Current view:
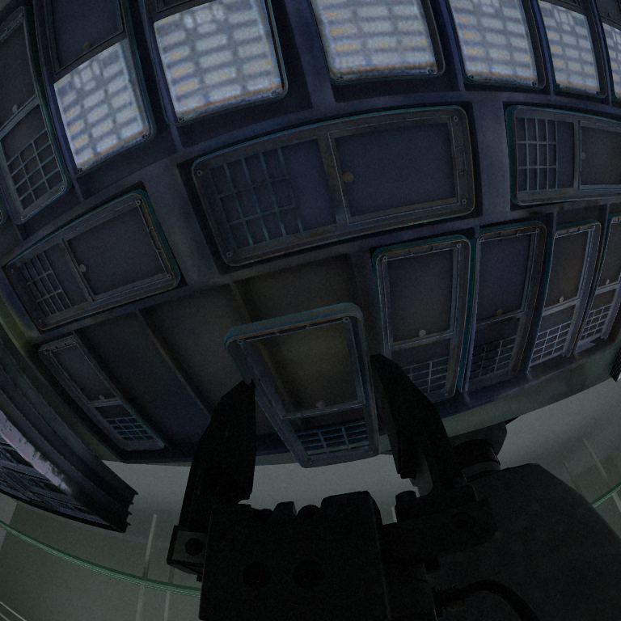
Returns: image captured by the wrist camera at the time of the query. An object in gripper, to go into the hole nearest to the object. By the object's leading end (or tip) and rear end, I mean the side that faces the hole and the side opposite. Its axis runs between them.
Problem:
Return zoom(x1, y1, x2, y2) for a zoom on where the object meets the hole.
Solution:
zoom(110, 140, 460, 490)
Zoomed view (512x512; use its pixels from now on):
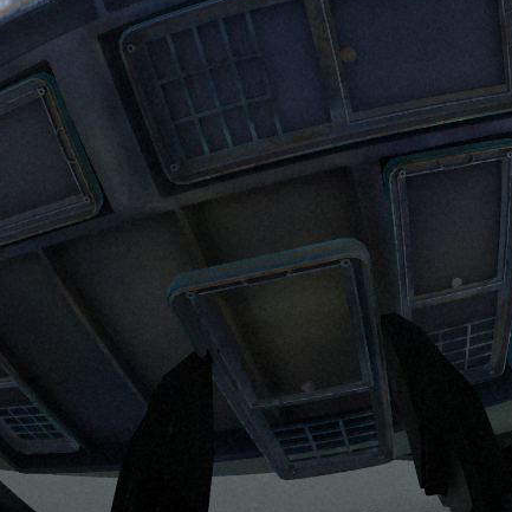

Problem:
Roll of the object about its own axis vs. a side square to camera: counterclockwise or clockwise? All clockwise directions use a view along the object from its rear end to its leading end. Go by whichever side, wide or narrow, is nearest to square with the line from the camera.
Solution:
Counterclockwise

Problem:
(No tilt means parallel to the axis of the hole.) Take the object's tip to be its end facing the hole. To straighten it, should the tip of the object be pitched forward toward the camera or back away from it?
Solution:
The tip should be pitched back away from the camera.

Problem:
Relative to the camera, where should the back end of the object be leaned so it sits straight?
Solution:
Toward the camera

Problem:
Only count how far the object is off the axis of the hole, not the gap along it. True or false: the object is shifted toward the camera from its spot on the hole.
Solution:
True

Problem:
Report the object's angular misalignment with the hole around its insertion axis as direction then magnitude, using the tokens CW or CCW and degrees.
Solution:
CW 2

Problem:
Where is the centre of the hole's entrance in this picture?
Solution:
(313, 332)

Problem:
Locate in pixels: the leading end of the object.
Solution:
(309, 388)

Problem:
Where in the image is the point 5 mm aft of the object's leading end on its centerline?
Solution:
(310, 399)

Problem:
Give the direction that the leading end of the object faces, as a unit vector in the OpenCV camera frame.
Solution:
[-0.06, -0.61, 0.79]

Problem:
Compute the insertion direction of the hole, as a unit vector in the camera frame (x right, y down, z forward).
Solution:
[-0.05, -0.54, 0.84]

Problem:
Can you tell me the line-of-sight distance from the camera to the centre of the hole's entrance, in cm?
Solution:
18.9 cm

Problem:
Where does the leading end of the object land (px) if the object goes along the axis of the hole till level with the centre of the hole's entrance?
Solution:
(303, 328)

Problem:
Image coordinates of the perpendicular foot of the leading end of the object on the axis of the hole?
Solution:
(320, 392)

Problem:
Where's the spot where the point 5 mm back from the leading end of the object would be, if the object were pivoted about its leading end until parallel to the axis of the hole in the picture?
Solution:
(310, 398)
